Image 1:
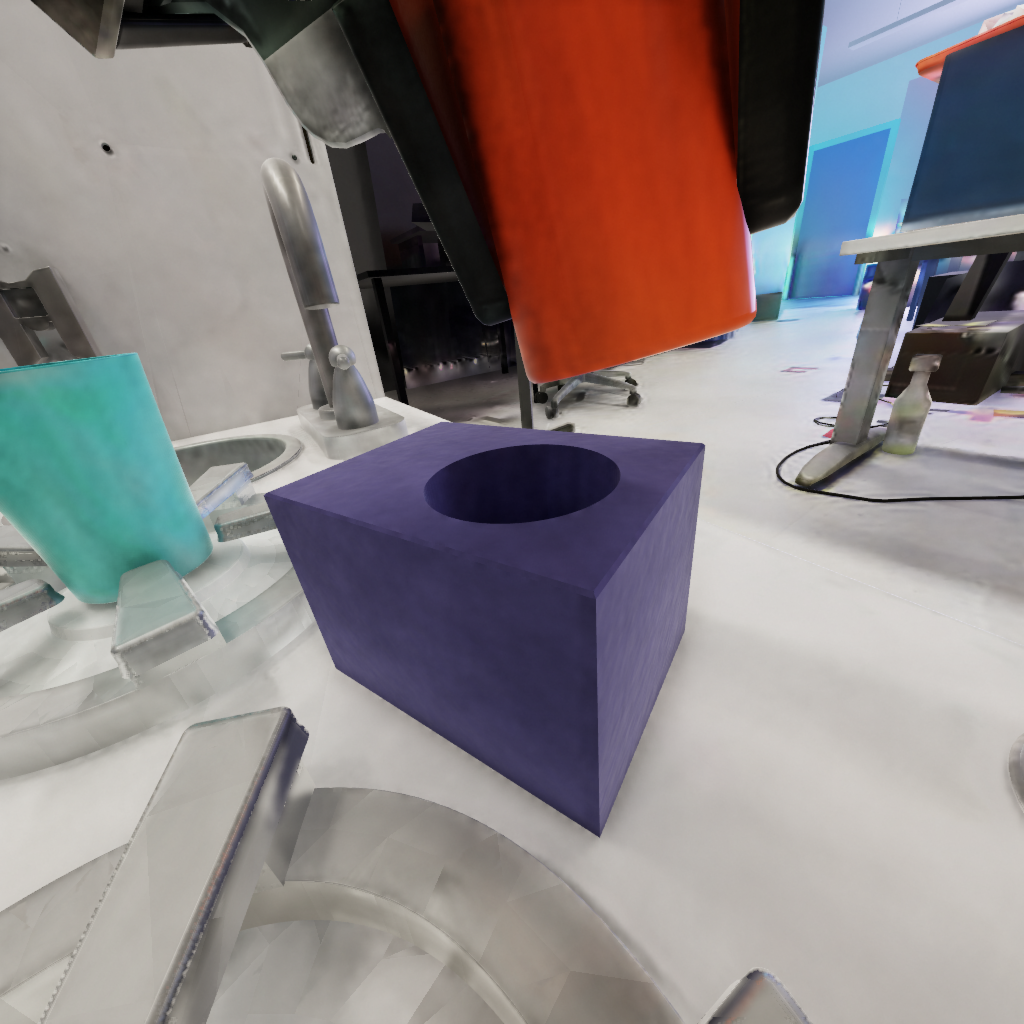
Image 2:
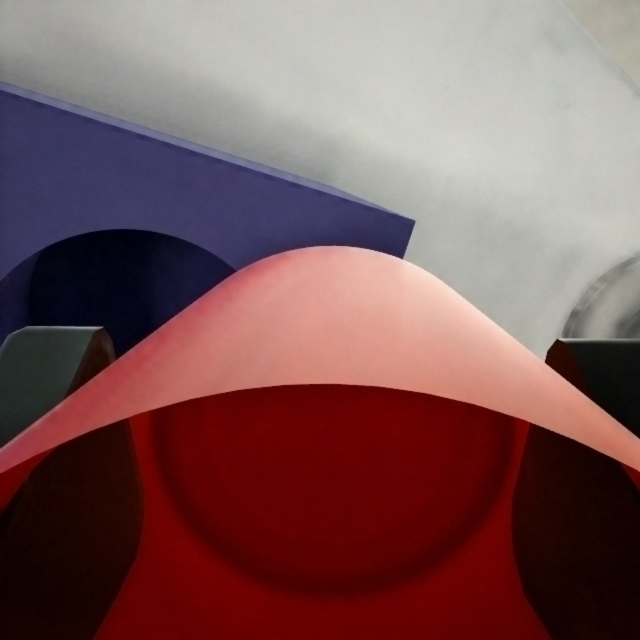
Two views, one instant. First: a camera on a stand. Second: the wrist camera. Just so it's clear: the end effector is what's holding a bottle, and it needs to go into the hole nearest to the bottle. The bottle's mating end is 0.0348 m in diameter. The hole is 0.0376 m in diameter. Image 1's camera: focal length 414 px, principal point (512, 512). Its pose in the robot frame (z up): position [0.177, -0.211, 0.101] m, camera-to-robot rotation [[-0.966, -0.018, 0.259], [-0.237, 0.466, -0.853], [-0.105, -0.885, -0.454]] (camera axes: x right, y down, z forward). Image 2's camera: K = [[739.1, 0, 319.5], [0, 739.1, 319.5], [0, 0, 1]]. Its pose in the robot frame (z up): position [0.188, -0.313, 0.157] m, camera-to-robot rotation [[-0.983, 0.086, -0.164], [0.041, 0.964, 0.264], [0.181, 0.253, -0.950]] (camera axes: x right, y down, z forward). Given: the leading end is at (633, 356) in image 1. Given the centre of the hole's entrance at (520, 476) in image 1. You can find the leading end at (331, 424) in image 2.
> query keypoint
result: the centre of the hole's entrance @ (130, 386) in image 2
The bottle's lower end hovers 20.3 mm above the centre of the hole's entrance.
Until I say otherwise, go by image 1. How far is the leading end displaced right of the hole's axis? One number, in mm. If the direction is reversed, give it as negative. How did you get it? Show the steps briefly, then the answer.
Leading end at (633, 356), hole at (520, 476)
Gap along the axis ≈ 20.3 mm
Pushed straight in, it lands at (630, 472)
Its miss has a component of 109.7 px right
Scale that way ≈ 5.36 px/mm
Offset = 109.7 / 5.36 = 20.5 mm
=> 20.5
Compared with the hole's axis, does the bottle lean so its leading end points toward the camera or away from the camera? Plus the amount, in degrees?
toward, 7 deg
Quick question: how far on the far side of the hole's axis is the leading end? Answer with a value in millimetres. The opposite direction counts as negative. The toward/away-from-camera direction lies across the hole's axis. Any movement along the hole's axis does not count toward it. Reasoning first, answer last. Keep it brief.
Image 1: leading end at (633, 356), hole at (520, 476)
Image 2: leading end at (331, 424), hole at (130, 386)
Let g be the gap along the axis, d the offset away from image 1's camera, and s the offset to the right in image 1
s ≈ 20.5 mm
In image 1 it looks 17.3 mm out along the axis: 0.93 g + 0.37 d - 0.05 s = 17.3
In image 2 it looks 0.6 mm out along the axis: 0.34 g - 0.87 d - 0.36 s = 0.6
Solving: g = 20.2 mm, d = -1.3 mm
=> -1.3
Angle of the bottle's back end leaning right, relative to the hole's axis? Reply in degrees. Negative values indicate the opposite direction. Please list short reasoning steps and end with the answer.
Leading end at (633, 356)
30 mm back along its center line: (594, 134)
If it were straight, that would be at (639, 109)
The difference has a component of 42.5 px left
At about 7.79 px/mm, that's 42.5 / 7.79 = 5.5 mm
Its back end leans asin(5.5 / 30) = 11° that way, so its leading end points right
=> -11
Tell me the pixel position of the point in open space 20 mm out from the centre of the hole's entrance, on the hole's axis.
(509, 368)
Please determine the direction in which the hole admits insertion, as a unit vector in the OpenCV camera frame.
[0.11, 0.88, 0.45]
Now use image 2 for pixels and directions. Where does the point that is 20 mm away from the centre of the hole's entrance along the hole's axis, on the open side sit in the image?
(116, 459)
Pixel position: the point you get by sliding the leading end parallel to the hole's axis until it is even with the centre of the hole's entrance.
(299, 360)
